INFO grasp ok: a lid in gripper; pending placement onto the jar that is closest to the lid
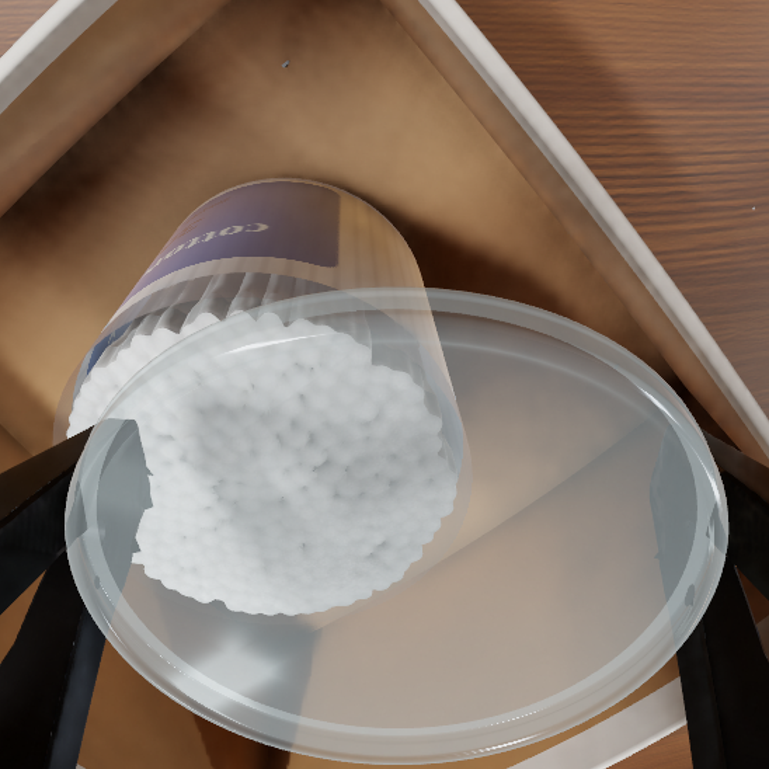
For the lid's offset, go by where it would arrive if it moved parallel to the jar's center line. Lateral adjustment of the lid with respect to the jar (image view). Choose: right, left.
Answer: Left
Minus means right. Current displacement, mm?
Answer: -20.6 mm
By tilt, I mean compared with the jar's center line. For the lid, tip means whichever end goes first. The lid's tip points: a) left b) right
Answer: b
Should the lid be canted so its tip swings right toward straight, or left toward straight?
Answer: Left
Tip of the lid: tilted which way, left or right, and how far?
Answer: 4.0° to the right
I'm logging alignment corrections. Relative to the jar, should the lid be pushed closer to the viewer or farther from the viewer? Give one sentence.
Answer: It should be pushed farther from the viewer.
